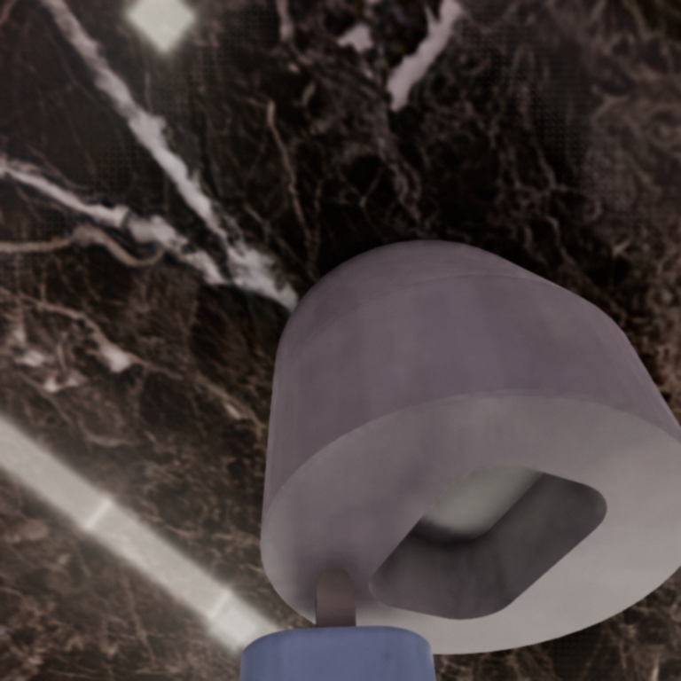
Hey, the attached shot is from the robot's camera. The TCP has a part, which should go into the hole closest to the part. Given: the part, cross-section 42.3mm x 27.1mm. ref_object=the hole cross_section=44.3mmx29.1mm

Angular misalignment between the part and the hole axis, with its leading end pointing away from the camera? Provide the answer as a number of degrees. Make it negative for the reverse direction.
-3
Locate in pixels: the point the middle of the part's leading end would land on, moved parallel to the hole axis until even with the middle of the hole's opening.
(334, 572)
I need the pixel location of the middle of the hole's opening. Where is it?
(481, 552)
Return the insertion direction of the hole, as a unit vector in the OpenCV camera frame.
[-0.03, -0.63, 0.78]
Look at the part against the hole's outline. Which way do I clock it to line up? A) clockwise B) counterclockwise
A
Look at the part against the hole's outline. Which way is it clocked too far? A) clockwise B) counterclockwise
B
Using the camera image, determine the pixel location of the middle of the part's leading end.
(335, 589)
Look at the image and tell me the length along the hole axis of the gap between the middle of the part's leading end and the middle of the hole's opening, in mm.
3 mm
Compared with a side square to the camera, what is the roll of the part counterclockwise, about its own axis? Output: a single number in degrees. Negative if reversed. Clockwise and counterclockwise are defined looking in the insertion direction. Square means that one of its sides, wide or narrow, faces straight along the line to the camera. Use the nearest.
0
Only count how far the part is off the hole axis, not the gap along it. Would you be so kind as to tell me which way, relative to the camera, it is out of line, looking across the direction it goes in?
Away from the camera
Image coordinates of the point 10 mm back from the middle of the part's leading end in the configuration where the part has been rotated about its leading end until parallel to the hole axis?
(336, 646)
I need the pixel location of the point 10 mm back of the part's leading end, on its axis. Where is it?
(336, 647)
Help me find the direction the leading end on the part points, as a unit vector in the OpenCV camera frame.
[-0.04, -0.66, 0.75]
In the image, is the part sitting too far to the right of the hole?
No
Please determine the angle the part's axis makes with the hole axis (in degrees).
3°
